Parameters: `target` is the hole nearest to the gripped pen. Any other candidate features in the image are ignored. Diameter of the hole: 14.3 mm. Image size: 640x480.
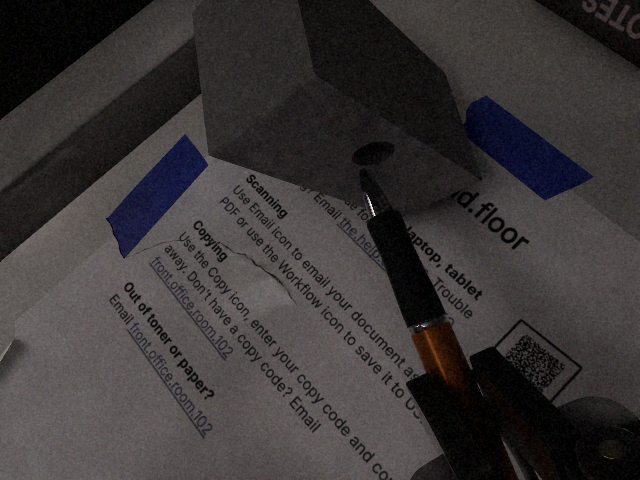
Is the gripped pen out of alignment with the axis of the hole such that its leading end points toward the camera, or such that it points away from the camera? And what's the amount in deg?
toward, 3°
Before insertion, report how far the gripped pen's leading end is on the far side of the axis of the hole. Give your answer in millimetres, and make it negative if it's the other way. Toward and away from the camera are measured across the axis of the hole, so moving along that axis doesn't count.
5
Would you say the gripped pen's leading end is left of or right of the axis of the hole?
left
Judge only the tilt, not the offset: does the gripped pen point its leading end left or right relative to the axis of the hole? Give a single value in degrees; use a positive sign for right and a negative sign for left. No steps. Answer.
-8
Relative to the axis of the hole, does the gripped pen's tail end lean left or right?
right
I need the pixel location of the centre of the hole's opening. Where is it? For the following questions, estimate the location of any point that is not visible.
x=373, y=154
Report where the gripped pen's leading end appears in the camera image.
x=362, y=170
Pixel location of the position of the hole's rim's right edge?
x=395, y=148
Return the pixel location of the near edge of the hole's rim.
x=370, y=143
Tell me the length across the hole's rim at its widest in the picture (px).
45 px
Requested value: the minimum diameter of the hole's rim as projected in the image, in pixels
21 px
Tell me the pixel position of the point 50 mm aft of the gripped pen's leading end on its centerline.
x=422, y=311
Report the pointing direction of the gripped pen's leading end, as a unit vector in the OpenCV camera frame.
[-0.33, -0.89, 0.31]
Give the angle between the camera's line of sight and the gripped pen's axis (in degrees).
66°
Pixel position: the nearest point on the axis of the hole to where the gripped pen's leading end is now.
x=374, y=160
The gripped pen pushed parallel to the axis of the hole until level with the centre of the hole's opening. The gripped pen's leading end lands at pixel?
x=361, y=164
